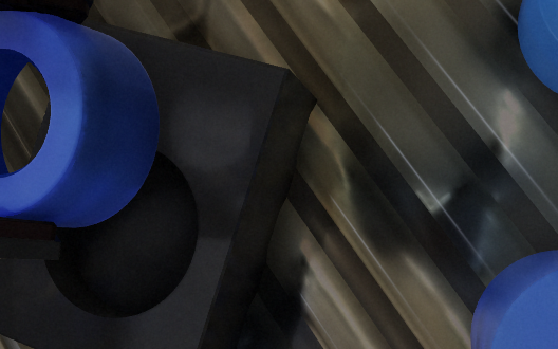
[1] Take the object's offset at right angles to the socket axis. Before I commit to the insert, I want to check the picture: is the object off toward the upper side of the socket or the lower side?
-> It's off toward the upper side in the picture.
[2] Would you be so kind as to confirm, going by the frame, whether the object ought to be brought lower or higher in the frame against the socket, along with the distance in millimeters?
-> Lower, 20.8 mm
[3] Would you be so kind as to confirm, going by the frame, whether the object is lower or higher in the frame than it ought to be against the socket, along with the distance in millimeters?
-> Higher, 20.8 mm
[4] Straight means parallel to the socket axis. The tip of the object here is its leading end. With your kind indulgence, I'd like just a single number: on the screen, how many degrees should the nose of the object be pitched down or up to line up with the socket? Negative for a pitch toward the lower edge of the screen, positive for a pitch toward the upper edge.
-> -5°
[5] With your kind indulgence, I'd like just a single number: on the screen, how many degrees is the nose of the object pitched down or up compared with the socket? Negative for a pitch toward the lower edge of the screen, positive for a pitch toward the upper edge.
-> +5°
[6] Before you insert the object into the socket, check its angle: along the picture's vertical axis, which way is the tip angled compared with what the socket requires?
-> Up
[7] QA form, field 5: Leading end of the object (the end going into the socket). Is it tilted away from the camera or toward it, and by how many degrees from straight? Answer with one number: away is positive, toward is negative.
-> -2°
